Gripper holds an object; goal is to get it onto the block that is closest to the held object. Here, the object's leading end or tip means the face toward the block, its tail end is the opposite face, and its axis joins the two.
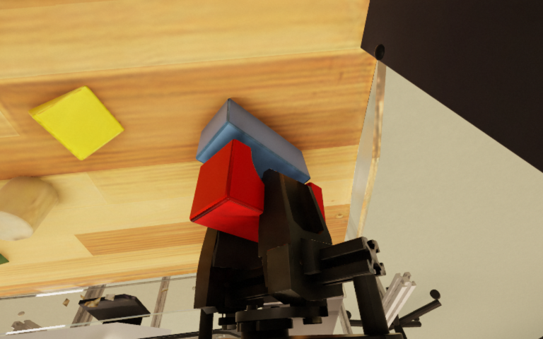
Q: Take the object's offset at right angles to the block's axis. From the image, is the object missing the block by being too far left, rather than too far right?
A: No

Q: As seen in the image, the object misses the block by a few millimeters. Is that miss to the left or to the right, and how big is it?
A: To the right, 3.8 mm

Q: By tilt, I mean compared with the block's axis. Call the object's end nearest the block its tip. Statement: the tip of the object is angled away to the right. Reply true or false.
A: true

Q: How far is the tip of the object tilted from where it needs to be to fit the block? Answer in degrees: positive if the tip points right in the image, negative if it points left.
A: +7.0°

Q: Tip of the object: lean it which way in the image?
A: Left

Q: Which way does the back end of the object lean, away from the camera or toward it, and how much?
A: Away from the camera, 15.0 degrees.

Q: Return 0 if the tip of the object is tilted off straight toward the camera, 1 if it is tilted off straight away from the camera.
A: 0
